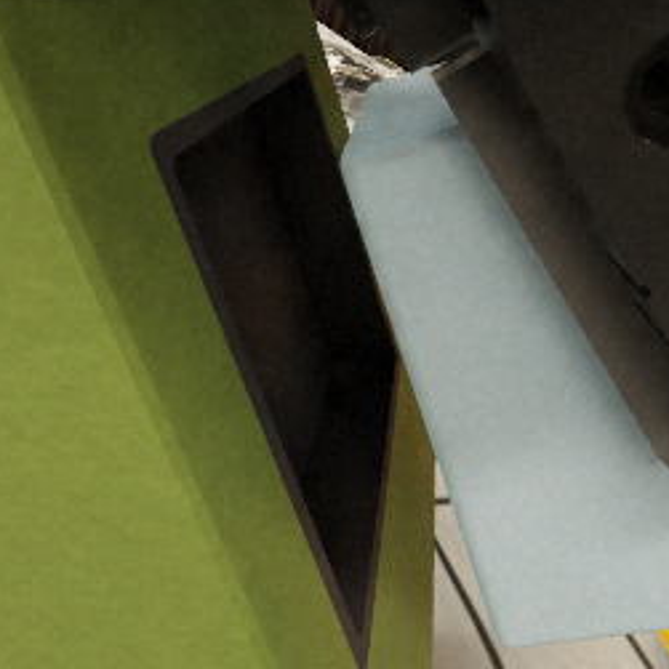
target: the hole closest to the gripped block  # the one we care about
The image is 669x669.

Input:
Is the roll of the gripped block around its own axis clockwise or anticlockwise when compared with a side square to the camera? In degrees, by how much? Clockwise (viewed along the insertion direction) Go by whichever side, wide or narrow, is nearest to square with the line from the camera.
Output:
25.7° anticlockwise

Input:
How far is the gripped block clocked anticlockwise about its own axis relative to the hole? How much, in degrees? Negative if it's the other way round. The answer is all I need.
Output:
-1.7

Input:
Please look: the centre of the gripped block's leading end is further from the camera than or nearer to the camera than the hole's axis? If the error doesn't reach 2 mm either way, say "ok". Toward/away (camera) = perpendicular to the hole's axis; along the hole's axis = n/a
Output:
ok

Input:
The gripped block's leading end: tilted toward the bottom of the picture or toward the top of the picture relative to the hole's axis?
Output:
down

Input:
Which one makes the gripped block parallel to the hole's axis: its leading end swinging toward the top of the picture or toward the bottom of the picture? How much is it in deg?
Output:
2.8° up

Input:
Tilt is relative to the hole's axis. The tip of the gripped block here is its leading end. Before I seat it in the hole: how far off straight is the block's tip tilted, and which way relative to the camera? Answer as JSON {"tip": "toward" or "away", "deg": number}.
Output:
{"tip": "toward", "deg": 3.8}

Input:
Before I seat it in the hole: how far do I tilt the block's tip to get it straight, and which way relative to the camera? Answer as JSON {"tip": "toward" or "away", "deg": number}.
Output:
{"tip": "away", "deg": 3.8}

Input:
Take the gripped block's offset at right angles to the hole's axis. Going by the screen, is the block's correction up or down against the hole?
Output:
The correction is up on the screen.

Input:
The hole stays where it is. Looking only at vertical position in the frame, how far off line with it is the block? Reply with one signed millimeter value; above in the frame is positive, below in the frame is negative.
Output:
-3.3 mm

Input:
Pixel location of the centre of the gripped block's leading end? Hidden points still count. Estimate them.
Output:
[416, 305]

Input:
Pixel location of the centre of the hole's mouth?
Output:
[326, 295]

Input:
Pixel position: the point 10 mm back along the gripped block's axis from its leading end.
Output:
[499, 285]

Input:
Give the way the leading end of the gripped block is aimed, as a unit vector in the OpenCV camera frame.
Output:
[-0.94, 0.27, 0.20]

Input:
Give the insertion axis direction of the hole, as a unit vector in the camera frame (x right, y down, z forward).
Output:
[-0.93, 0.23, 0.28]

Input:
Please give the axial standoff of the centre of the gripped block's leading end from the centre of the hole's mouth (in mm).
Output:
10.6

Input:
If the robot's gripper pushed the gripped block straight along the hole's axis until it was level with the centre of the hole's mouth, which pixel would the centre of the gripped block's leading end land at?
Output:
[333, 320]
